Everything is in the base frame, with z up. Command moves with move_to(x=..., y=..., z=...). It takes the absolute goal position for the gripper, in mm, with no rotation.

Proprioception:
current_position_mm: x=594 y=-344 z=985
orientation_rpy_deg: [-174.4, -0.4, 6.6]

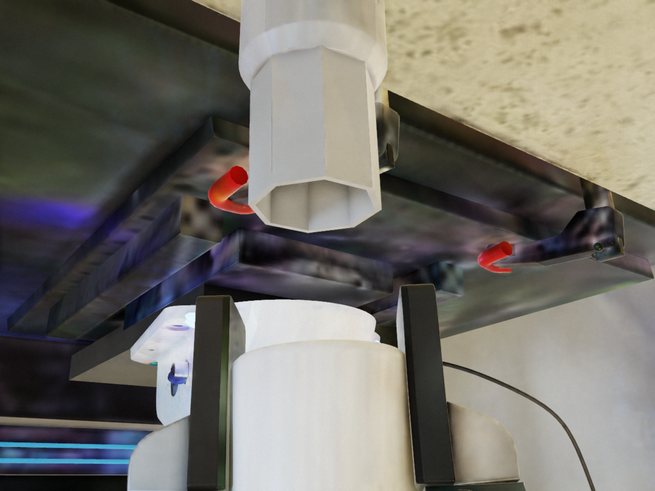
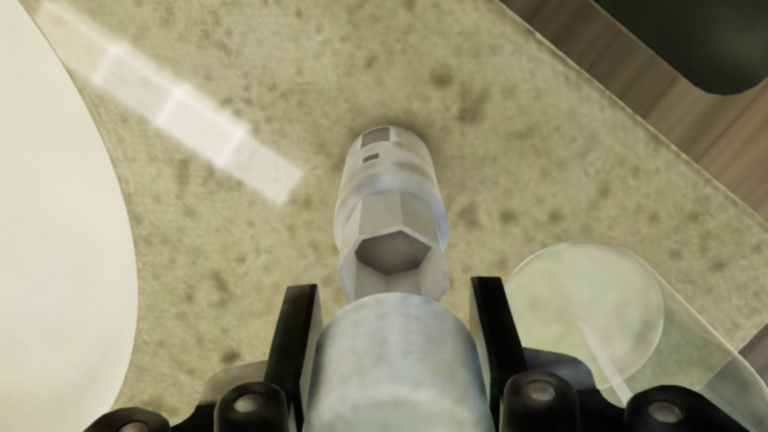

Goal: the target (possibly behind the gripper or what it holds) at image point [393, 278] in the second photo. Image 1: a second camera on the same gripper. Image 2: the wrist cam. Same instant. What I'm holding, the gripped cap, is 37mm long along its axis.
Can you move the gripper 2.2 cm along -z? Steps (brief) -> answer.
Now at x=594 y=-344 z=985
Move by x=0 y=0 z=-22
x: 594 + 0 = 594
y: -344 + 0 = -344
z: 985 - 22 = 963
Answer: move_to(x=594, y=-344, z=963)
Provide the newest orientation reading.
[-174.4, -0.4, 6.6]
